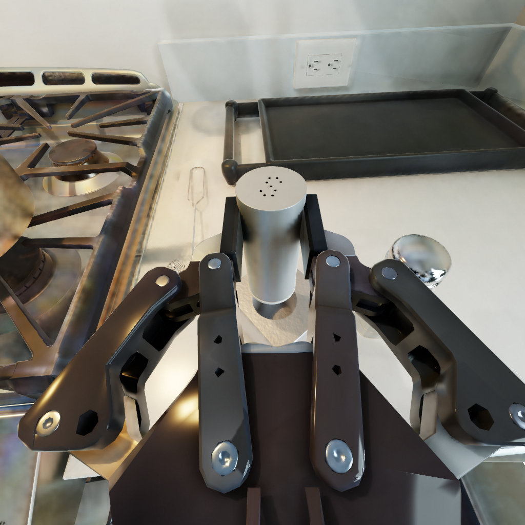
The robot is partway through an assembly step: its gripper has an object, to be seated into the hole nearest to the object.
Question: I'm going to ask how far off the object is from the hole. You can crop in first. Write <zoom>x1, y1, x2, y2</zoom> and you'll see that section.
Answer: <zoom>170, 110, 400, 340</zoom>
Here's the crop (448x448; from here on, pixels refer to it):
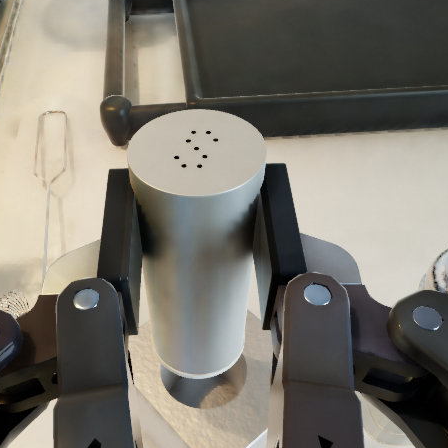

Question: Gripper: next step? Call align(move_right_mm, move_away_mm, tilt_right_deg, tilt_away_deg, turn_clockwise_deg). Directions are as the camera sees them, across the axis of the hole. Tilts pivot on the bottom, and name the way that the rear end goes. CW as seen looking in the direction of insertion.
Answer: align(2.4, 5.0, 1, 0, 0)
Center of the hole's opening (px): [203, 368]
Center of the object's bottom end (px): [197, 337]
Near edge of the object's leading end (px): [196, 379]
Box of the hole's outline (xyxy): [160, 332, 247, 408]
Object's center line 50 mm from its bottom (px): [197, 240]
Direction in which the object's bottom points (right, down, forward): [0.03, 0.60, 0.80]
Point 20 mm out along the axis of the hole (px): [204, 342]
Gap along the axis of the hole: 30.8 mm
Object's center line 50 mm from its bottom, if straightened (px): [199, 238]
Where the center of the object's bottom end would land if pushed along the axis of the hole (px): [197, 379]
